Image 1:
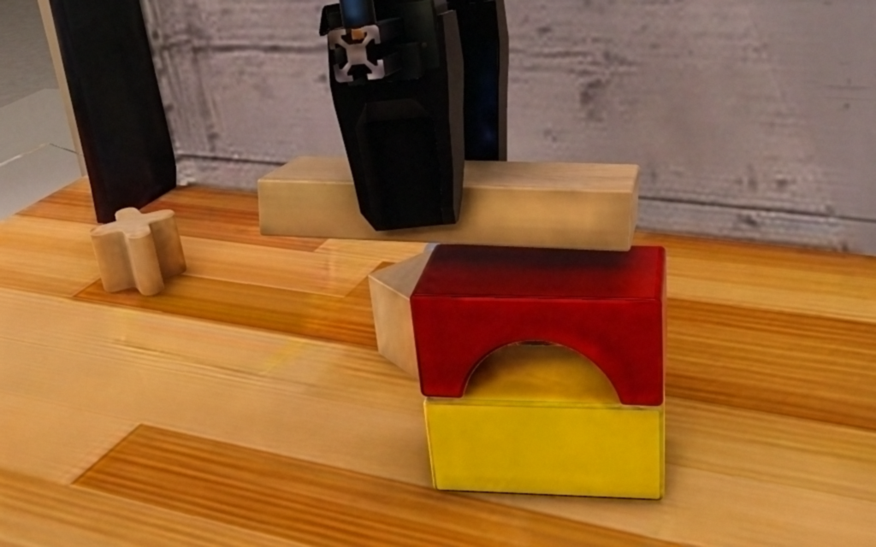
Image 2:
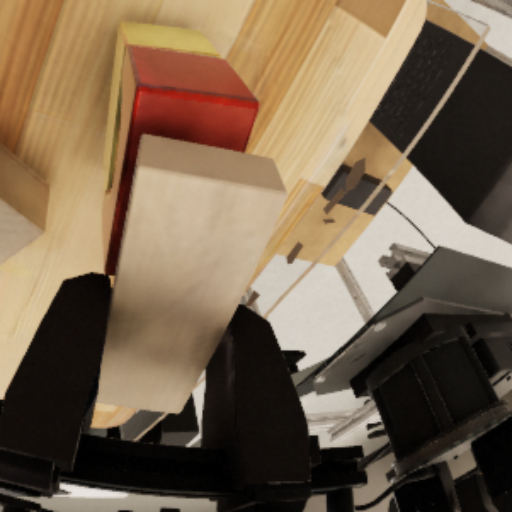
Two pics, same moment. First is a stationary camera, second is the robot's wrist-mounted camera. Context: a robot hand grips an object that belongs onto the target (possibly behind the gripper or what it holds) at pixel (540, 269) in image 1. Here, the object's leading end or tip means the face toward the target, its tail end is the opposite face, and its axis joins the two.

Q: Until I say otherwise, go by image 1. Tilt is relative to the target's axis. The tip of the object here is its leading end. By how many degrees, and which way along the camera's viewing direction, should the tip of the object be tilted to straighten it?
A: 9.5° away from the camera

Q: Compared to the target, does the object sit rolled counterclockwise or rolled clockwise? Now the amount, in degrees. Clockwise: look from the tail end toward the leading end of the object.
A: Counterclockwise, 0.2 degrees

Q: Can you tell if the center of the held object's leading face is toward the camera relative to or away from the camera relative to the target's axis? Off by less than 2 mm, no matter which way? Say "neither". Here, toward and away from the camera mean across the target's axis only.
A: Away

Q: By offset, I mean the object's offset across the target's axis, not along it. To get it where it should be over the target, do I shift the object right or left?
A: right

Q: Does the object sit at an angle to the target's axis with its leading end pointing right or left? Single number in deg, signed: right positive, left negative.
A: -4.0
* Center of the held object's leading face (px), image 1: (450, 228)
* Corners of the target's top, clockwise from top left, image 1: (434, 241), (667, 244), (662, 300), (407, 295)
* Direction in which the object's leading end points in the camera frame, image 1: [0.02, 0.95, 0.30]
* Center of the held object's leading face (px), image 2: (166, 290)
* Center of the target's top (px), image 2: (174, 201)
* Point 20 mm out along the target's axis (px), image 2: (189, 257)
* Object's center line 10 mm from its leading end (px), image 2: (165, 318)
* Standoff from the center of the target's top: 11.5 mm
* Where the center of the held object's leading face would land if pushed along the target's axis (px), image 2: (161, 259)
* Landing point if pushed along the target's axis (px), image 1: (454, 269)

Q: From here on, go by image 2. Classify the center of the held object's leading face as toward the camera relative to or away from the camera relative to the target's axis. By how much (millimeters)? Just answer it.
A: Away, 20.5 mm
